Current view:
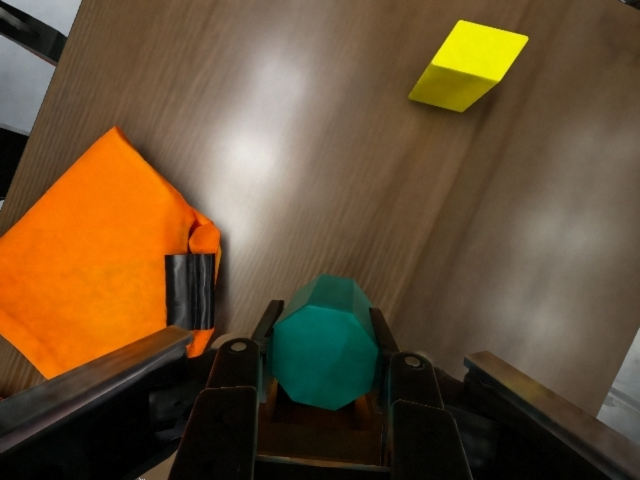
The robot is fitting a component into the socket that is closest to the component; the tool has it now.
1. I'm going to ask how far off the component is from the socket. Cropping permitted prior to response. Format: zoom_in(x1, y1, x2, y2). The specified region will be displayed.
zoom_in(160, 230, 410, 480)
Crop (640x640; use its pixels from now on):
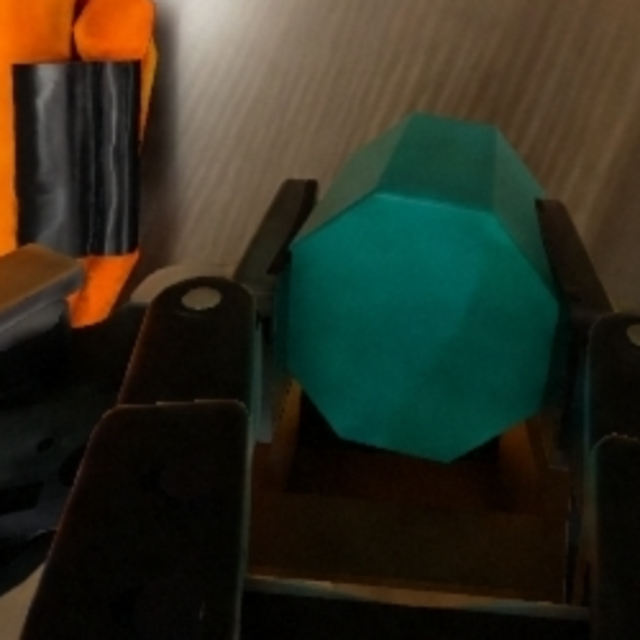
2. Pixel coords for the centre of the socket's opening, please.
(405, 412)
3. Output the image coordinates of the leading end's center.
(411, 364)
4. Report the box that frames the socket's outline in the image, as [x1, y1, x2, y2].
[257, 339, 548, 517]
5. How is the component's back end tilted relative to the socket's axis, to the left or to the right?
Right
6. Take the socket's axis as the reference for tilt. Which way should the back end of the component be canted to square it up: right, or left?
It should be canted left.
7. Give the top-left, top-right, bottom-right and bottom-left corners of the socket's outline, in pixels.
(305, 339), (507, 358), (548, 517), (257, 489)
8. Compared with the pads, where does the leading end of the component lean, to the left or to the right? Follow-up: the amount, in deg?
Left, 4.0 deg
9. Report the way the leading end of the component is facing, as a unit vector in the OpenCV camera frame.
[-0.14, 0.98, 0.16]
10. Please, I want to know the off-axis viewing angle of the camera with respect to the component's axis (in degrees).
55.1 deg
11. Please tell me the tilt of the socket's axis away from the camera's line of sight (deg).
59.0 deg
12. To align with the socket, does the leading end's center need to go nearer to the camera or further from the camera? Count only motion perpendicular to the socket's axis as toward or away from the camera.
Further
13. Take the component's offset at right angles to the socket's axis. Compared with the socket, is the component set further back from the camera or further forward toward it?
Further forward
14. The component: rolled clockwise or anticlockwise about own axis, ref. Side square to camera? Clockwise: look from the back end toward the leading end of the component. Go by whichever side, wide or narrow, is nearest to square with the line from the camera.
Clockwise
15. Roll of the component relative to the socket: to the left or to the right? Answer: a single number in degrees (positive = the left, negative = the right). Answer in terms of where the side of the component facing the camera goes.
6.7
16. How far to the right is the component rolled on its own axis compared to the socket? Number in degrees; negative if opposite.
-6.7
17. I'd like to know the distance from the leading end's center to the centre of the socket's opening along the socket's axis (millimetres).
11 mm
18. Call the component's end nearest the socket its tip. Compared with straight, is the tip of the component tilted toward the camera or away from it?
The tip is tilted 7.2° away from the camera.
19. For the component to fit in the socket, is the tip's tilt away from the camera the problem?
Yes
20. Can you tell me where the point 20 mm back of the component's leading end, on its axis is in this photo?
(429, 253)
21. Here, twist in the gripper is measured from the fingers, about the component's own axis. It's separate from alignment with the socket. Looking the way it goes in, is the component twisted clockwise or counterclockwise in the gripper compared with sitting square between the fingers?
It's twisted clockwise in the gripper.
